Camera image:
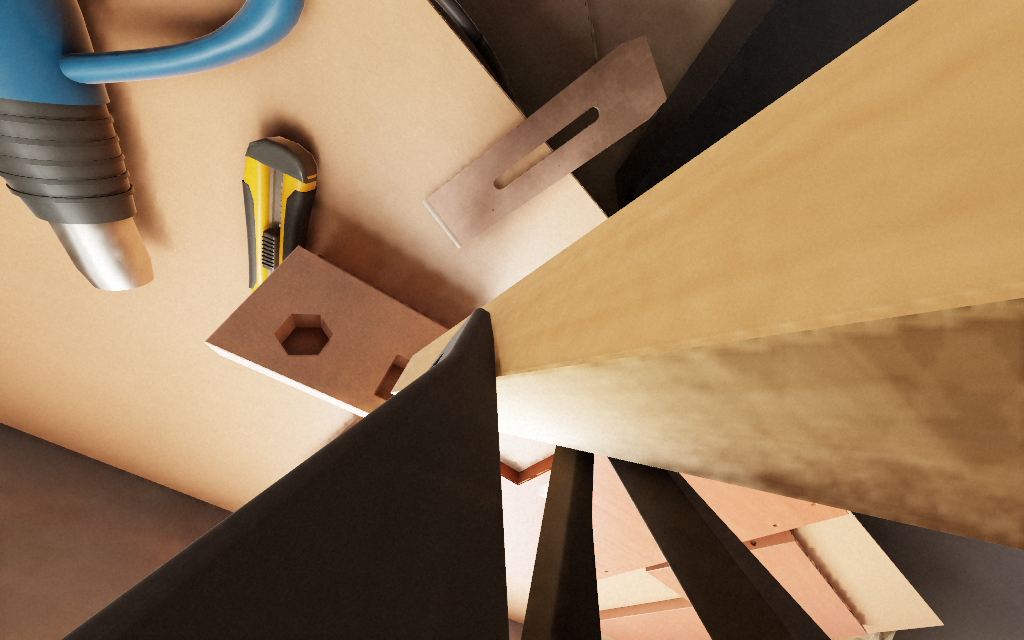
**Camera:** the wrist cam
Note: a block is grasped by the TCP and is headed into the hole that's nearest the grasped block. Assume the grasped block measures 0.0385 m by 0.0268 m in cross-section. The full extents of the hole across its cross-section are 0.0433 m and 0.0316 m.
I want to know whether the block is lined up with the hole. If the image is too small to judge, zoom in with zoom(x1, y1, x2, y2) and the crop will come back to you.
zoom(300, 240, 550, 490)
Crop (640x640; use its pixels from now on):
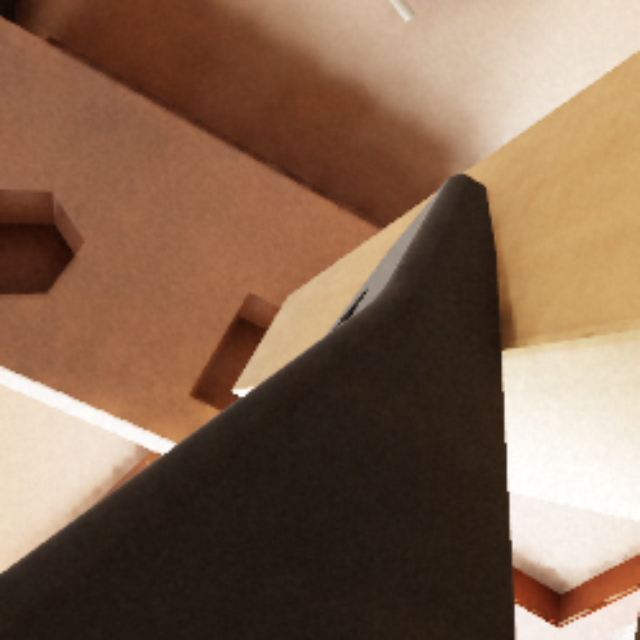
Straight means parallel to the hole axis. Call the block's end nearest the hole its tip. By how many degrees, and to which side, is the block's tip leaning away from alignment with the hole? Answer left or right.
1.7 degrees, right
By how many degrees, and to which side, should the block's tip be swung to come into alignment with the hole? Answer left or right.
1.7 degrees, left
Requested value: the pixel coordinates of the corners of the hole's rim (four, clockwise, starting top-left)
(249, 291), (384, 360), (336, 463), (188, 395)
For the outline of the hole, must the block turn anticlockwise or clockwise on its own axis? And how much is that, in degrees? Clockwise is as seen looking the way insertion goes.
anticlockwise, 1.2°
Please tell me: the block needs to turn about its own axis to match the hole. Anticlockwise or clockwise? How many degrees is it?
anticlockwise, 1.2°
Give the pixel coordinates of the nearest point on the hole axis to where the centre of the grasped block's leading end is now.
(313, 362)
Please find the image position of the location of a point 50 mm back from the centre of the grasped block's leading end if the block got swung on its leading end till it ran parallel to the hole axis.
(393, 341)
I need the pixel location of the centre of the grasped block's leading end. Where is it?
(329, 377)
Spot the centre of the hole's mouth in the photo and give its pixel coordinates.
(292, 376)
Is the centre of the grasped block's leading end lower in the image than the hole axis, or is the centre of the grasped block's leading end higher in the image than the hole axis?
lower
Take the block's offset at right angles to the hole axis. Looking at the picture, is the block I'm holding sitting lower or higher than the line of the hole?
lower
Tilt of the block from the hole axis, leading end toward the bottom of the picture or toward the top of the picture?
up
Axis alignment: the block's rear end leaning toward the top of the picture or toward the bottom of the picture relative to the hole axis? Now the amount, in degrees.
down, 6.7°
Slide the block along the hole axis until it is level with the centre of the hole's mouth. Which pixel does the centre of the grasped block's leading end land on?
(306, 390)
